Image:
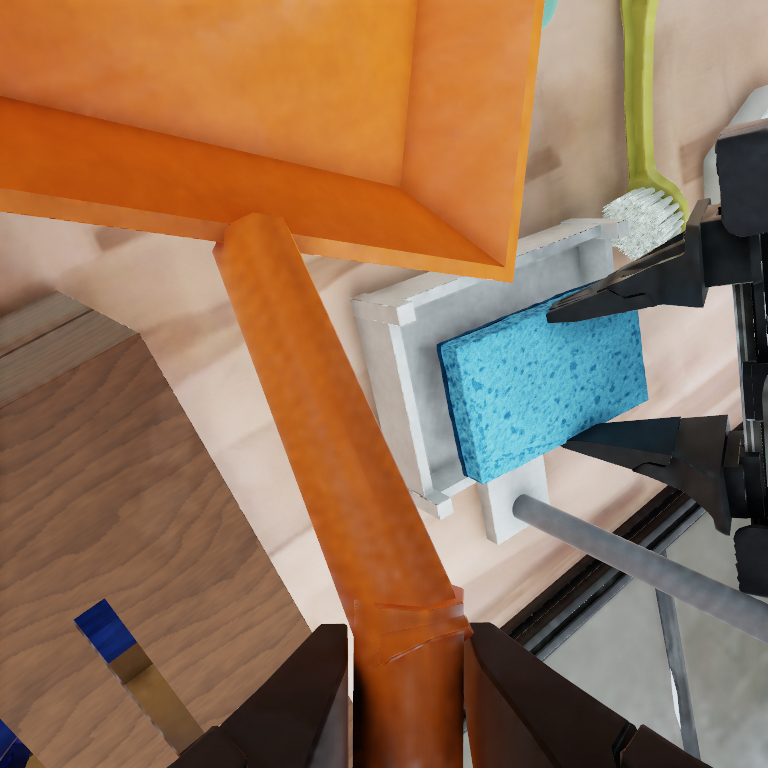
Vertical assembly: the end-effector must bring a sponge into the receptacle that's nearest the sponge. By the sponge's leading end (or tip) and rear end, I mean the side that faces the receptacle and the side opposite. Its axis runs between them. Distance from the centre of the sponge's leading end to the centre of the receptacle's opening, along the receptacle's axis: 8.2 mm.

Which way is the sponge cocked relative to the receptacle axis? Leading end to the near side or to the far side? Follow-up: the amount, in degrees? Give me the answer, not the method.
far side, 5°
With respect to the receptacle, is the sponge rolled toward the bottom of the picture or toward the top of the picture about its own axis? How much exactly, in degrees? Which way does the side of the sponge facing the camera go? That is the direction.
0°
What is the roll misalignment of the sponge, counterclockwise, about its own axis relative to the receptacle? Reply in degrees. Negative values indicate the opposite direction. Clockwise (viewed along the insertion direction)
0
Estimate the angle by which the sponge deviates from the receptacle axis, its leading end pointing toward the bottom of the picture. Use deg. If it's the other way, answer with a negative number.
1
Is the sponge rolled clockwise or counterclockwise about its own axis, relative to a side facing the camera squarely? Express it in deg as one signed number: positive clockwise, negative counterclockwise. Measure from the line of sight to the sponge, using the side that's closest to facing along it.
-30
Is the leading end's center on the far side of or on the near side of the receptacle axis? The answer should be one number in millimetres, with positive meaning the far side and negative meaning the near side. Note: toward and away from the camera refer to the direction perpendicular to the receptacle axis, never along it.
3.3
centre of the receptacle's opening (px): (522, 359)
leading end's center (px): (538, 371)
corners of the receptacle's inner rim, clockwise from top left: (396, 313), (604, 232), (619, 393), (433, 496)
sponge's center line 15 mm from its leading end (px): (560, 376)
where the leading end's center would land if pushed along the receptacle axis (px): (525, 368)
